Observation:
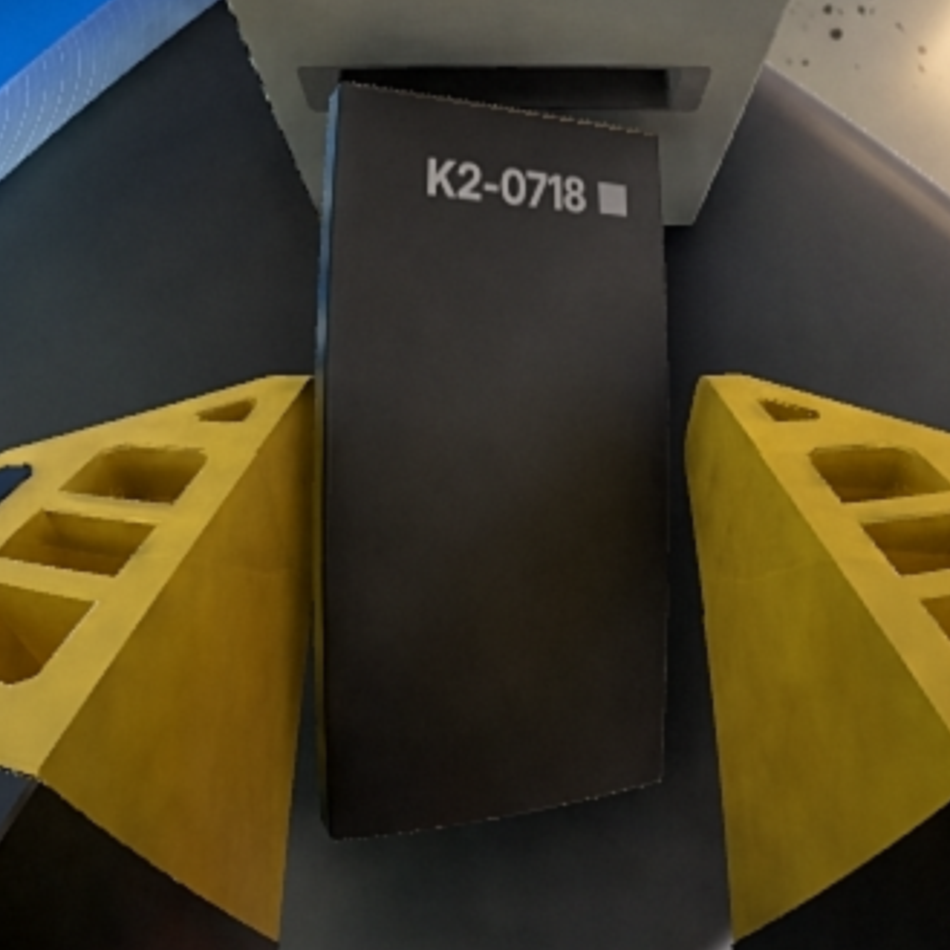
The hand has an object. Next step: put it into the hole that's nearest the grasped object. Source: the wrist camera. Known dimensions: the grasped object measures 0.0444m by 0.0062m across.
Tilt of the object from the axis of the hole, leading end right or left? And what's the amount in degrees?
0 degrees
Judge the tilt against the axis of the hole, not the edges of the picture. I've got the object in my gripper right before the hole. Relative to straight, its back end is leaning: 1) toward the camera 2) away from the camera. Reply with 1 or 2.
2
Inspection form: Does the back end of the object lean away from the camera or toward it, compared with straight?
The back end leans 13° away from the camera.
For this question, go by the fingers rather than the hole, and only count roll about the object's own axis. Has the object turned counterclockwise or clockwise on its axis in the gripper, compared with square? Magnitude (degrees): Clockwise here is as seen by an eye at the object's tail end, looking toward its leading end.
24 degrees clockwise
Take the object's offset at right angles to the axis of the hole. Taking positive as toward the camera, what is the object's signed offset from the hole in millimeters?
+2.6 mm
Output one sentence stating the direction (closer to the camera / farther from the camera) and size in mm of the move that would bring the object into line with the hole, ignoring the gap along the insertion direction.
Move it 2.6 mm farther from the camera.
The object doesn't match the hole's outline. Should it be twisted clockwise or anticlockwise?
anticlockwise
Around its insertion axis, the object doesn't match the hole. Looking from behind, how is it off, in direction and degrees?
Clockwise by 24°
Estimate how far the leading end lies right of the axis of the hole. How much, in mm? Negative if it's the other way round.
-0.1
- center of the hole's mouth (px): x=504, y=87
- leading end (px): x=503, y=114
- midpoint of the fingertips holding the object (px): x=508, y=414
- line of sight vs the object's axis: 69 degrees
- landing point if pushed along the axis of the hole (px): x=503, y=75
